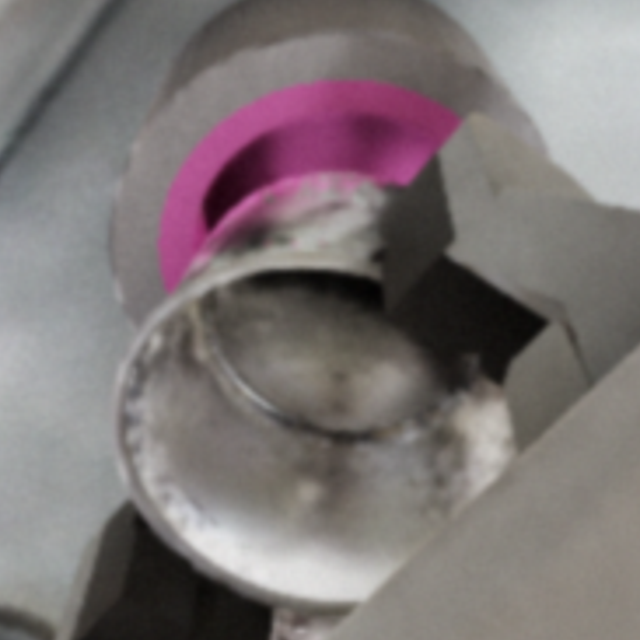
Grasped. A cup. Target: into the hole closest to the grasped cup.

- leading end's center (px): (345, 308)
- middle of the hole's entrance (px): (341, 249)
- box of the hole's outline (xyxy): [192, 111, 487, 374]
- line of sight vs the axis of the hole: 31.1 degrees
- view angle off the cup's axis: 34.3 degrees
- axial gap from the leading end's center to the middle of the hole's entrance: 1.39 cm
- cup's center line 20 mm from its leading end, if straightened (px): (356, 423)
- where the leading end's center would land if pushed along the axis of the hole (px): (339, 249)

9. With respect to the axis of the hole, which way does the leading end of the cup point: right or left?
right

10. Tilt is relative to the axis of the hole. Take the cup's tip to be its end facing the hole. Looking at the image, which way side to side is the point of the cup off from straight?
Right
